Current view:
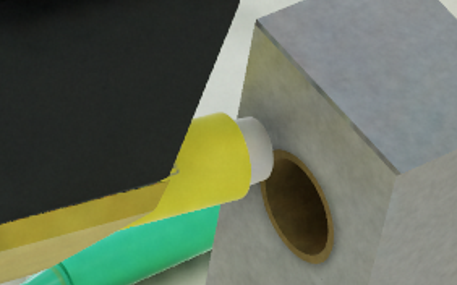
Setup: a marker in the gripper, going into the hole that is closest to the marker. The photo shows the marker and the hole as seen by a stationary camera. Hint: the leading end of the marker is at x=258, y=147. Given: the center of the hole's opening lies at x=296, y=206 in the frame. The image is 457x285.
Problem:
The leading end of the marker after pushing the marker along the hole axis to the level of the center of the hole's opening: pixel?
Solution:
x=268, y=143
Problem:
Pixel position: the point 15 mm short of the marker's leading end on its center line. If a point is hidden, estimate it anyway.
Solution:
x=182, y=167
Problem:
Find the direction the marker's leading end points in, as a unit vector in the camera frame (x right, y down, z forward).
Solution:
[0.89, -0.24, 0.38]
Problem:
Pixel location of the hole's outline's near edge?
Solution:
x=320, y=197
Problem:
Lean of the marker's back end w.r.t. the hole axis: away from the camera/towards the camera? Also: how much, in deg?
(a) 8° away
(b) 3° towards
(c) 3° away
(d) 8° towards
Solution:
c
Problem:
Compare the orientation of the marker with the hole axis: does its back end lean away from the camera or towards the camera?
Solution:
Away
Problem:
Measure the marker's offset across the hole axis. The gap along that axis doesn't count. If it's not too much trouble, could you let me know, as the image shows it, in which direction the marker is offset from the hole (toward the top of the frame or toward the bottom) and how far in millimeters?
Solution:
Toward the top of the frame, 12.0 mm
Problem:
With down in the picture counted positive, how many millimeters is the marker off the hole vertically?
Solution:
-12.0 mm
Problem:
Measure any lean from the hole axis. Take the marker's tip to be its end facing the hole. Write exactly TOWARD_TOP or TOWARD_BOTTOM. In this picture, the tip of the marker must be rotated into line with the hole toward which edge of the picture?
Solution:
TOWARD_TOP
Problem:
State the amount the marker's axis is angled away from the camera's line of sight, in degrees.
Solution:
65°
